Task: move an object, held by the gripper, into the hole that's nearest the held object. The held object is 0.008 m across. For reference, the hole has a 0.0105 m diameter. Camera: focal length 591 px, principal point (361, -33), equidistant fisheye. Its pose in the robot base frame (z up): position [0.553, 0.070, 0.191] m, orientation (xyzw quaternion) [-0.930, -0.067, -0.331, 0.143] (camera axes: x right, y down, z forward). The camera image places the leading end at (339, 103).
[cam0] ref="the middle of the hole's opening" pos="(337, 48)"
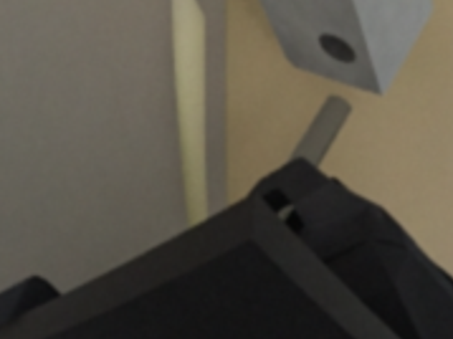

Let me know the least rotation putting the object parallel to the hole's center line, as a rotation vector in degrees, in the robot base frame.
[4, -3, 2]
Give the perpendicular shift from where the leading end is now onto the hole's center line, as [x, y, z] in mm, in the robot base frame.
[-9.0, 6.3, 0.9]
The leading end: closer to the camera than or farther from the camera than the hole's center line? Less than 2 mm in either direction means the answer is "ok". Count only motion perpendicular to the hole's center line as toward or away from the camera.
farther
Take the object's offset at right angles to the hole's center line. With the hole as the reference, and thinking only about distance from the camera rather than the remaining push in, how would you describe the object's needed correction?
Closer to the camera
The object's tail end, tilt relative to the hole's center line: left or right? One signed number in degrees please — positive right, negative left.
+1
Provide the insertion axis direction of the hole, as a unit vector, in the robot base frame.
[0.57, 0.82, 0.00]
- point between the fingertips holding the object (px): (299, 181)
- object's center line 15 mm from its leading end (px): (315, 143)
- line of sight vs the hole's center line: 61°
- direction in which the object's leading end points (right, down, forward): [0.43, -0.61, 0.66]
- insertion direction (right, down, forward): [0.47, -0.65, 0.60]
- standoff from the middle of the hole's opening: 11.5 mm
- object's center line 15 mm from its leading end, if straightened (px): (313, 144)
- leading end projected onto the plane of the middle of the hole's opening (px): (358, 73)
